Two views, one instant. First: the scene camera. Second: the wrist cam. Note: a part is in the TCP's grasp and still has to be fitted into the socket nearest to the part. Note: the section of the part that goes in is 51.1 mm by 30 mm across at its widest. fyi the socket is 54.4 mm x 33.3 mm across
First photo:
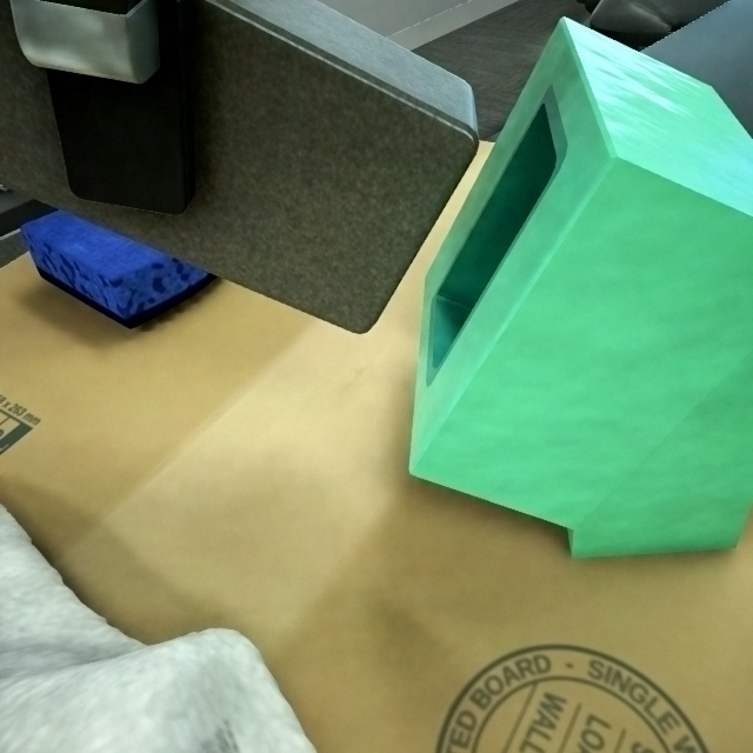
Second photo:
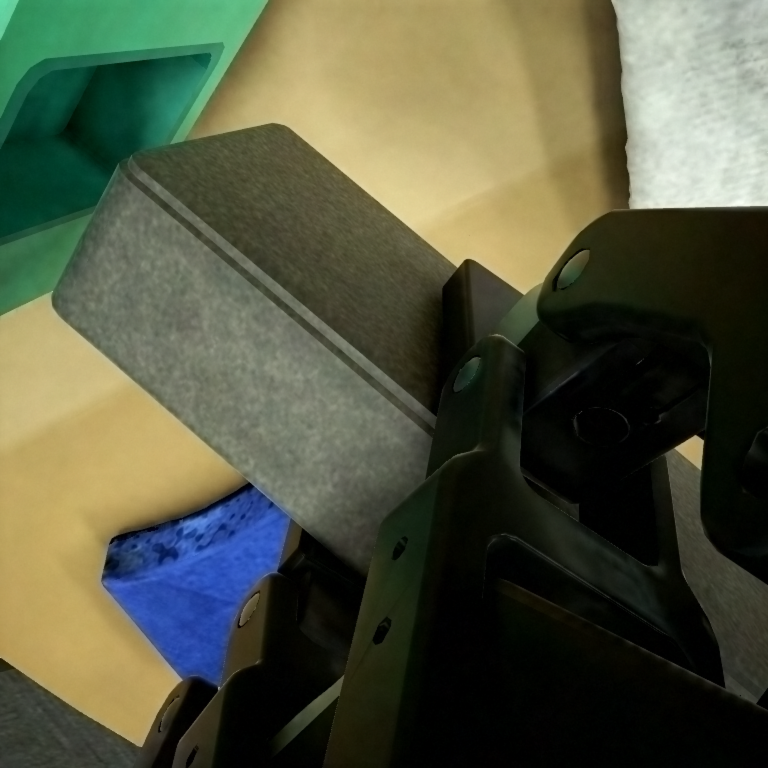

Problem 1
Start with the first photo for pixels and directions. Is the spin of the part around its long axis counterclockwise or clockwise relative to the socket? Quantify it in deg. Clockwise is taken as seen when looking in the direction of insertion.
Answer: 1° counterclockwise

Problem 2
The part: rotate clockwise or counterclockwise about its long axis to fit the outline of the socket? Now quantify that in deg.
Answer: 1° clockwise

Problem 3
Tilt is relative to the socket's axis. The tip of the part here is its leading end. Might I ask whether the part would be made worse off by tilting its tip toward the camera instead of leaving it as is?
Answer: No

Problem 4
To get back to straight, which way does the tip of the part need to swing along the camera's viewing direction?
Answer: Toward the camera

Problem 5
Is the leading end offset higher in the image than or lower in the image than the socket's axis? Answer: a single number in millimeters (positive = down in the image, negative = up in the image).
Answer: 0.2

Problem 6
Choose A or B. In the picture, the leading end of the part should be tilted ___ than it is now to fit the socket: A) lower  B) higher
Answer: B
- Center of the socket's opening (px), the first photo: (485, 243)
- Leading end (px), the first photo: (422, 218)
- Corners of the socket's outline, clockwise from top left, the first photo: (543, 99), (558, 166), (431, 378), (436, 295)
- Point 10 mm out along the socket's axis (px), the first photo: (443, 226)
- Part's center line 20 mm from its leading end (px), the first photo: (336, 178)
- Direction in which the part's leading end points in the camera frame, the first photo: [0.90, 0.36, 0.23]
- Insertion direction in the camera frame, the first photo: [0.93, 0.33, 0.17]
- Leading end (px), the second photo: (169, 201)
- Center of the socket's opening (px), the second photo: (97, 143)
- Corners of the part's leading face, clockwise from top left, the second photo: (119, 145), (275, 117), (202, 239), (38, 304)
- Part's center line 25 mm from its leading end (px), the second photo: (285, 297)
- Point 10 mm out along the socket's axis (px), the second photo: (145, 182)
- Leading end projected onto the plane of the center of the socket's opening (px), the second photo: (98, 143)
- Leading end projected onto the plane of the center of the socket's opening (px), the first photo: (485, 244)
